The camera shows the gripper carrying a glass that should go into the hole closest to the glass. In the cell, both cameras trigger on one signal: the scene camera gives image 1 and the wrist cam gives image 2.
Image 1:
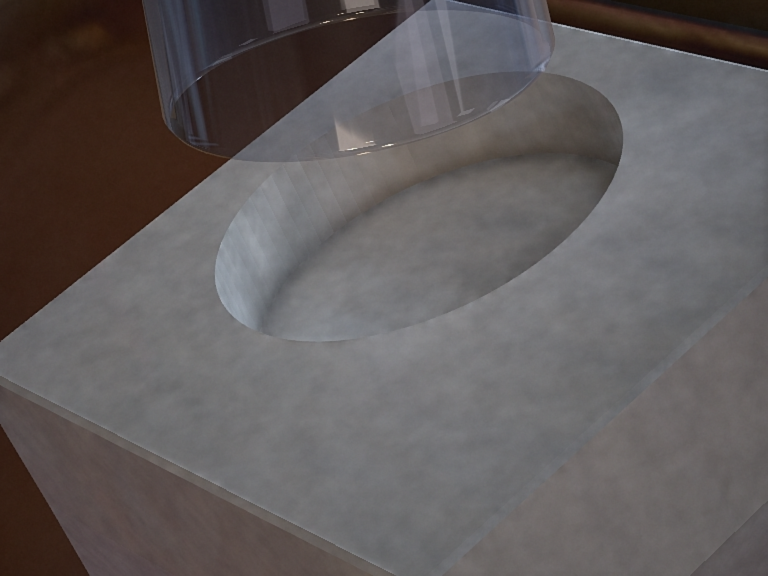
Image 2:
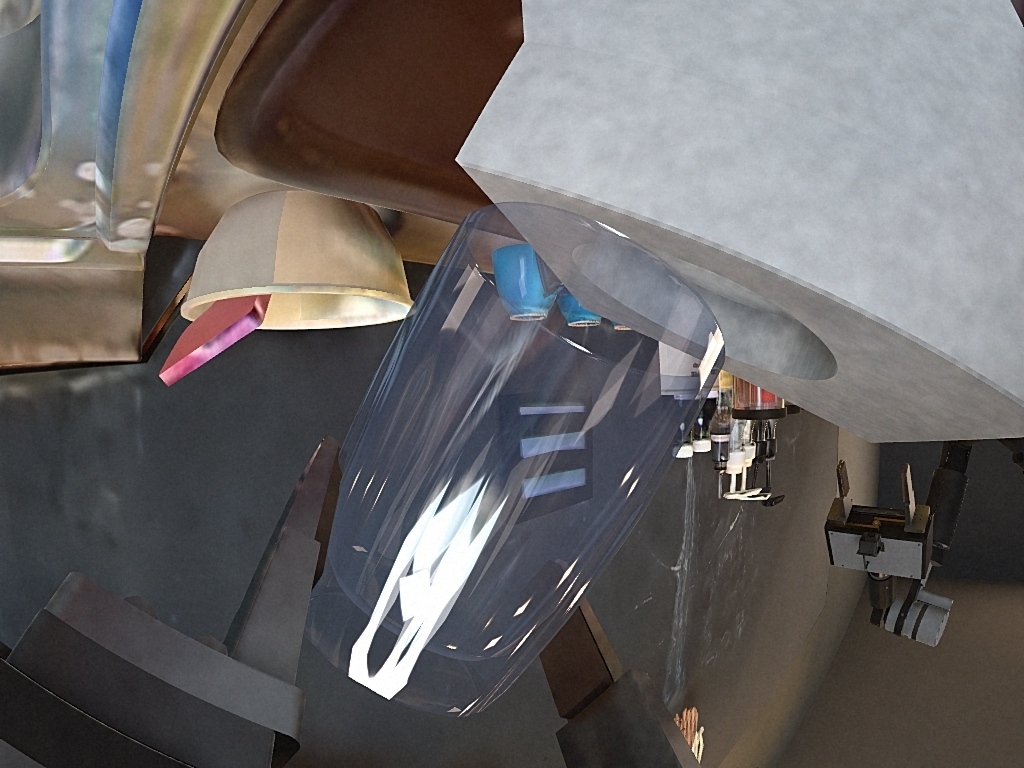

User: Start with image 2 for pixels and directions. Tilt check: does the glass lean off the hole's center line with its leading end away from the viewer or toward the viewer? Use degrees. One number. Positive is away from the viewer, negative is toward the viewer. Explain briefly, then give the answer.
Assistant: If it were straight, the glass would be seen about 80° from end-on
It's seen about 67° from end-on
Its tail end leans 80 - 67 = 13° toward the viewer, so its leading end points away from the viewer
=> 13
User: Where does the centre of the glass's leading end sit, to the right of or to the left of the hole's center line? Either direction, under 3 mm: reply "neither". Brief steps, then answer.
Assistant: Leading end at (588,300), hole at (702,317)
Gap along the axis ≈ 11.2 mm
Pushed straight in, it lands at (605,263)
Its miss has a component of 110.6 px to the left
Scale that way ≈ 3.63 px/mm
Offset = 110.6 / 3.63 = 30.5 mm
=> left
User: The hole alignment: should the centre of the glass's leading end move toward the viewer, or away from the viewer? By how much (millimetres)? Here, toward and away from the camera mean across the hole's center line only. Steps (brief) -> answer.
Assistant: Image 2: leading end at (588,300), hole at (702,317)
Image 1: leading end at (359,81), hole at (415,199)
Let g be the gap along the axis, d the offset away from image 2's camera, and s the offset to the right in image 2
s ≈ -30.4 mm
In image 2 it looks 8.0 mm out along the axis: 0.97 g + 0.23 d + 0.02 s = 8.0
In image 1 it looks -0.3 mm across the axis (right is positive): -0.95 d + 0.3 s = -0.3
Solving: g = 11.1 mm, d = -9.3 mm
=> 9.3 mm away
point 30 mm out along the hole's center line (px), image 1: (355,69)
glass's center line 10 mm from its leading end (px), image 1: (349,34)
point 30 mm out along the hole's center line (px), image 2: (659,413)
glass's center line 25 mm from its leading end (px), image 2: (544,380)
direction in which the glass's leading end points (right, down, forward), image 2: [0.49, -0.85, 0.19]
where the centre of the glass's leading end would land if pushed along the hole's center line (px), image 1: (380,127)
